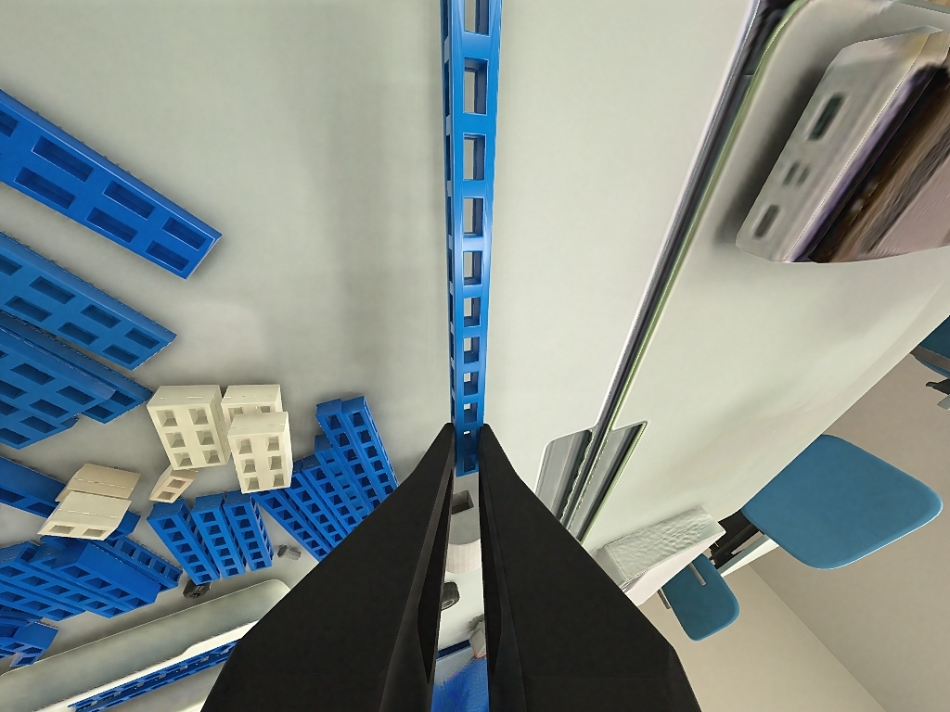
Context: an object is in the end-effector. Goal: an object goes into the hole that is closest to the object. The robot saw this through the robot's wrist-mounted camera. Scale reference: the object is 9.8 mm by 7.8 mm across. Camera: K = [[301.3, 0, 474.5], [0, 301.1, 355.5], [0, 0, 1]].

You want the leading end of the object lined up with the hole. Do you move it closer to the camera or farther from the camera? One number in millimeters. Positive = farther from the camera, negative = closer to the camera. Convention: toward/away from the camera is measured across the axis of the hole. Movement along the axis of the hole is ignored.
8
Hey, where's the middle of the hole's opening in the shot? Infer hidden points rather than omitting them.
[460, 501]
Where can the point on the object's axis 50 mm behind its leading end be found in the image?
[467, 351]
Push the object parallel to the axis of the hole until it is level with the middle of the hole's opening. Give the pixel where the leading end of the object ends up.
[466, 517]
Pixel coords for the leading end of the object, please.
[466, 466]
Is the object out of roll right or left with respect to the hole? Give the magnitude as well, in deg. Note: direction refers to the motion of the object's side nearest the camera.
left, 1°
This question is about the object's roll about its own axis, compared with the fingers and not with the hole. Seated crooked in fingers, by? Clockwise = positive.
-19°
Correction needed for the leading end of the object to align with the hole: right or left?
left
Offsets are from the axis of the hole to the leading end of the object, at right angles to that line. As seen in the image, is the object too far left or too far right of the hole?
Too far right
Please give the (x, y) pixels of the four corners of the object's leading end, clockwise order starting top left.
[451, 461], [475, 456], [482, 471], [456, 478]
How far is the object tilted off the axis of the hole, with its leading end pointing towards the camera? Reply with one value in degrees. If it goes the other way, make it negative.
8
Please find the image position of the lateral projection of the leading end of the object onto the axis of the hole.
[459, 450]
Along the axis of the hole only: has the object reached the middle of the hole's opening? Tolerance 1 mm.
no
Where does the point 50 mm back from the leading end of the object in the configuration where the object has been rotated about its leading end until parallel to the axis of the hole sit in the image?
[467, 364]
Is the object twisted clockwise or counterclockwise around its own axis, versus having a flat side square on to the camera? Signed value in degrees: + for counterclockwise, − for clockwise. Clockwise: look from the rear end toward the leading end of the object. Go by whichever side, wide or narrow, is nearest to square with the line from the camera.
18
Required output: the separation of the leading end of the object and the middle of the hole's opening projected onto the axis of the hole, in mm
41 mm
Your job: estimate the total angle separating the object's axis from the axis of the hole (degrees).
8°
